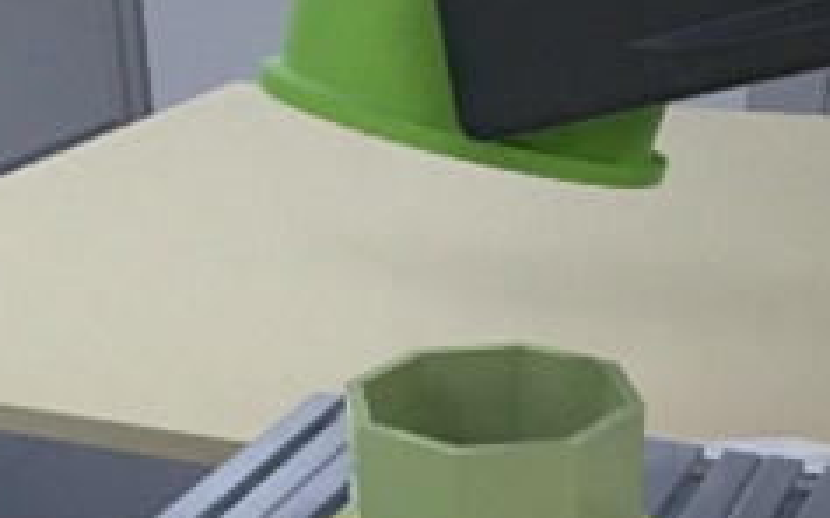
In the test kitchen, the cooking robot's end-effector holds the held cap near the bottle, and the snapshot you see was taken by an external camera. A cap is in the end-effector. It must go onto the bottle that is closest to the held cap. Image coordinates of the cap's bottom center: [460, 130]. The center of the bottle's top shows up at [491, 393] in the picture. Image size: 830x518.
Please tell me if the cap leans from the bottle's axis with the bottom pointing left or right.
Left

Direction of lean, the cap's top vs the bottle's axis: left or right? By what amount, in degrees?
Right, 14 deg

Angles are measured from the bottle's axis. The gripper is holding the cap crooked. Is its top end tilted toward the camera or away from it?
away

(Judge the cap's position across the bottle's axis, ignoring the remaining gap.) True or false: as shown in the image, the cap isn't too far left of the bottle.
False

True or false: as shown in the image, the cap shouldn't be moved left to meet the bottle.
True

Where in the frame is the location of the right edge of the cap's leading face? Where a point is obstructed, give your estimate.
[661, 179]

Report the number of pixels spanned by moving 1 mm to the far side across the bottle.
4.2

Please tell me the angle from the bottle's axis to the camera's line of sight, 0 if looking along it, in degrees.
68 deg

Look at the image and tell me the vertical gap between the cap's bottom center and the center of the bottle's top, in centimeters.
2.27 cm

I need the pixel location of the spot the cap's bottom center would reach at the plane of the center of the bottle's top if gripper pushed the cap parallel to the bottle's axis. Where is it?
[461, 396]

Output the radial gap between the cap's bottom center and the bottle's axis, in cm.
0.27 cm
